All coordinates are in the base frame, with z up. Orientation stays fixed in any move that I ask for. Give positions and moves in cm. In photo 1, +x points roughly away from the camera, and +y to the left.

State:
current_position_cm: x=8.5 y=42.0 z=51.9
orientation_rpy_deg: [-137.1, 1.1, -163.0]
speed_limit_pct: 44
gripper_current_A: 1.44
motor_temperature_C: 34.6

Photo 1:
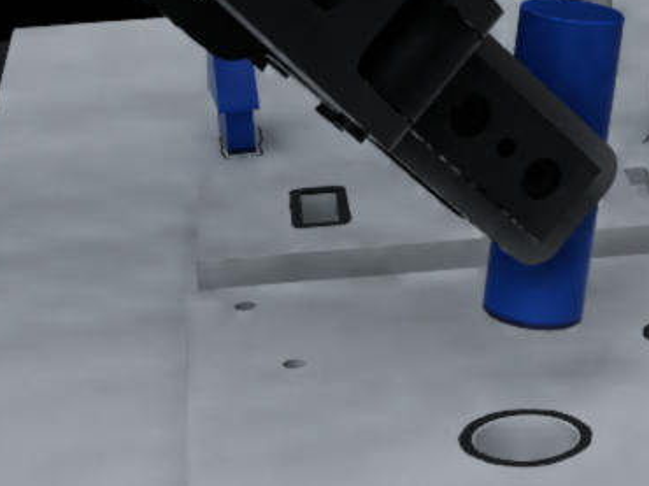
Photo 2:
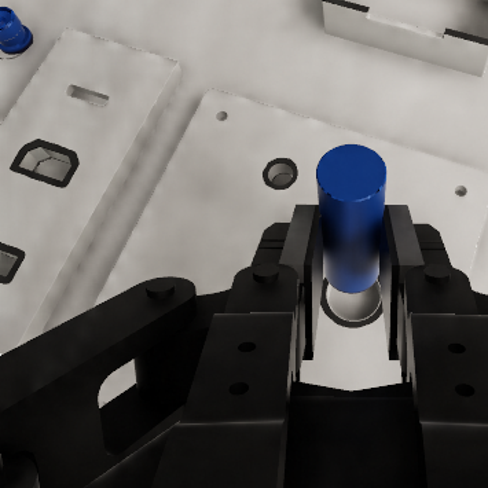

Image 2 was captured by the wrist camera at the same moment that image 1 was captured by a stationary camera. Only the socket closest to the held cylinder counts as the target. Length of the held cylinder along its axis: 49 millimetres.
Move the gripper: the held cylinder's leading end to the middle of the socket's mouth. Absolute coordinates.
x=8.4 y=42.2 z=49.8
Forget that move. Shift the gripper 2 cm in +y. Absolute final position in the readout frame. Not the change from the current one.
x=8.5 y=44.0 z=51.9
